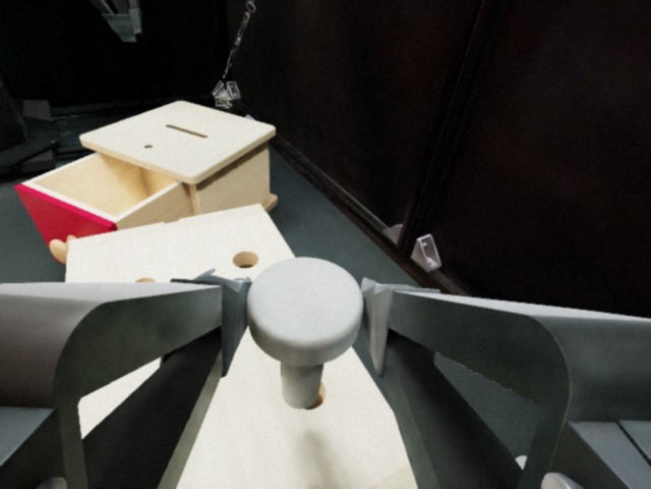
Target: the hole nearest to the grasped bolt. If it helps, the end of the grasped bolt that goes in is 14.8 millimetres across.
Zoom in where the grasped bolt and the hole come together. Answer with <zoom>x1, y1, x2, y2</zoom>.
<zoom>220, 239, 470, 489</zoom>
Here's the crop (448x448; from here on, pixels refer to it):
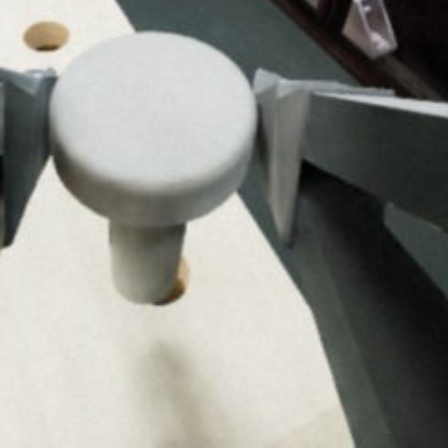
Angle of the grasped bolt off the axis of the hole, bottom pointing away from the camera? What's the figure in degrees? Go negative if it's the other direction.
-1
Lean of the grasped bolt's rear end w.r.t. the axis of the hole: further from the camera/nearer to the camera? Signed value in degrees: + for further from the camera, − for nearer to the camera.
+1
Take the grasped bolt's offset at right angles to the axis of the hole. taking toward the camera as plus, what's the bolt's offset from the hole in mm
+10.5 mm
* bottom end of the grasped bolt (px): (144, 272)
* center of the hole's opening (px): (159, 274)
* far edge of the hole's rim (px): (161, 245)
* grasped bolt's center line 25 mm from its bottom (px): (148, 205)
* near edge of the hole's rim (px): (156, 305)
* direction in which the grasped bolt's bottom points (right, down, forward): [-0.08, 0.77, 0.63]
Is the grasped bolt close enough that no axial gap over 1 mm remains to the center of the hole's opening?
no
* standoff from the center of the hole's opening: 21.0 mm
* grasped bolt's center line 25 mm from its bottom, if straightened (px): (150, 207)
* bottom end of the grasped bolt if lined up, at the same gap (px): (164, 229)
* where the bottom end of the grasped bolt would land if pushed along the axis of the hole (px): (140, 315)
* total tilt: 1 degree
